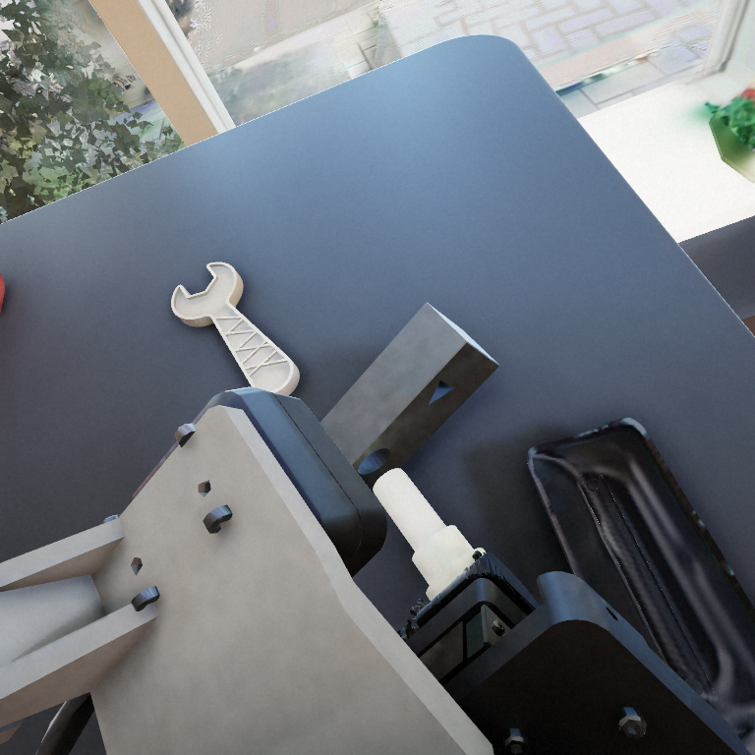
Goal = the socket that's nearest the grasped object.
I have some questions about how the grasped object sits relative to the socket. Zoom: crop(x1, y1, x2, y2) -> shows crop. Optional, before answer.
crop(290, 430, 480, 620)
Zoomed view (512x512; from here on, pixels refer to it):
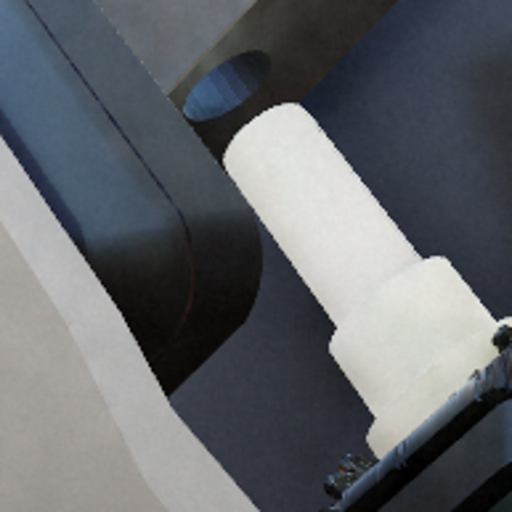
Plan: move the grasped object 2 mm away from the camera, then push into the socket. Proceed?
Yes. It's already straight, so go ahead.
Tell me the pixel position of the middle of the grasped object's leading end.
(262, 133)
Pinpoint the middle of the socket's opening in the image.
(228, 86)
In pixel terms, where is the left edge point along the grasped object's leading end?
(222, 164)
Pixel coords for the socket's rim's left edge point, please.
(186, 116)
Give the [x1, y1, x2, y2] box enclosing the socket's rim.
[184, 50, 271, 120]
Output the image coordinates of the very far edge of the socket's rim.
(240, 103)
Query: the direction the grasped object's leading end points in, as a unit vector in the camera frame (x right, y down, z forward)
[-0.55, -0.65, 0.53]
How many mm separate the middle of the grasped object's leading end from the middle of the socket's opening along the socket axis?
11 mm
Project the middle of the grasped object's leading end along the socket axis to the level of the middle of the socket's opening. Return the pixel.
(225, 81)
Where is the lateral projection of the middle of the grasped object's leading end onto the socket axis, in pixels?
(264, 138)
